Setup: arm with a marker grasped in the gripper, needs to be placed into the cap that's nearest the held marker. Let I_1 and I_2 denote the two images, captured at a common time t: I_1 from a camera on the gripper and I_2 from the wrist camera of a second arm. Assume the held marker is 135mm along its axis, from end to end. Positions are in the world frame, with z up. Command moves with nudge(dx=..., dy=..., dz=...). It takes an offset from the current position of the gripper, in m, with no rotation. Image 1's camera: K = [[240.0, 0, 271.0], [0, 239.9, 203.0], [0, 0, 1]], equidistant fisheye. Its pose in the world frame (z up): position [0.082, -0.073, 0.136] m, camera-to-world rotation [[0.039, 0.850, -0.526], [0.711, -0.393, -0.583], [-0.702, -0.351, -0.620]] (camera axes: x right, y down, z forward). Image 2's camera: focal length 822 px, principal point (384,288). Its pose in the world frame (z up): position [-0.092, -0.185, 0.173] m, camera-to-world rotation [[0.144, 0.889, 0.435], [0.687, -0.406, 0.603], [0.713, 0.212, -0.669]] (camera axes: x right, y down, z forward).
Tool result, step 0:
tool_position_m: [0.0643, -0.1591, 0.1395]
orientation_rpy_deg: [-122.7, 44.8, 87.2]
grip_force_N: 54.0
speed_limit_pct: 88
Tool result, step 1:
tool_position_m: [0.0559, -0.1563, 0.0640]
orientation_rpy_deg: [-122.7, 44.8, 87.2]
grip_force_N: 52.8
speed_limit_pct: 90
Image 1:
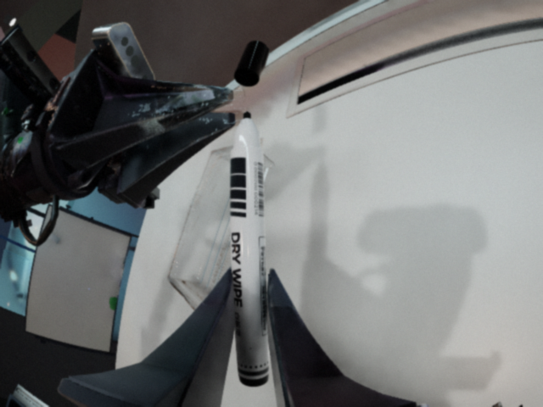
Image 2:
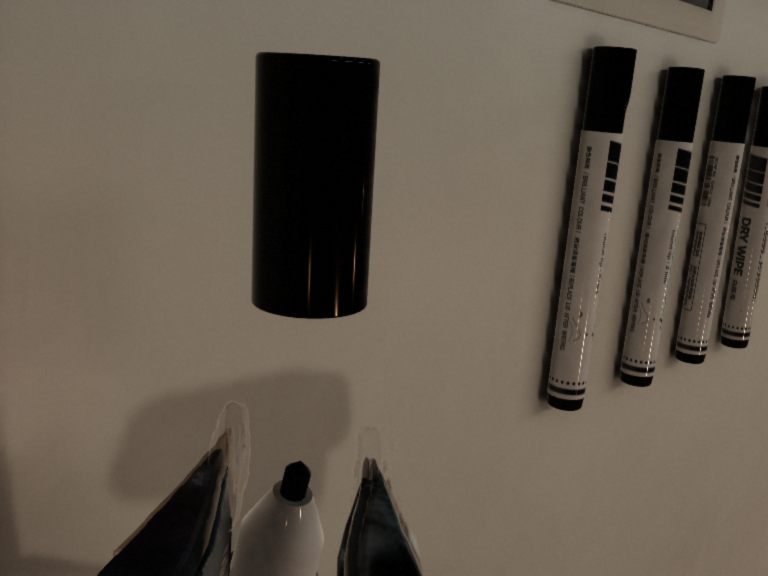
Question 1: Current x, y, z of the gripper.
[0.0559, -0.1563, 0.0640]
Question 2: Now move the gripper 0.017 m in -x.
nudge(dx=-0.0170, dy=0.0000, dz=0.0000)
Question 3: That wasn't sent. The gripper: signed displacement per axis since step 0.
[-0.0084, 0.0028, -0.0755]
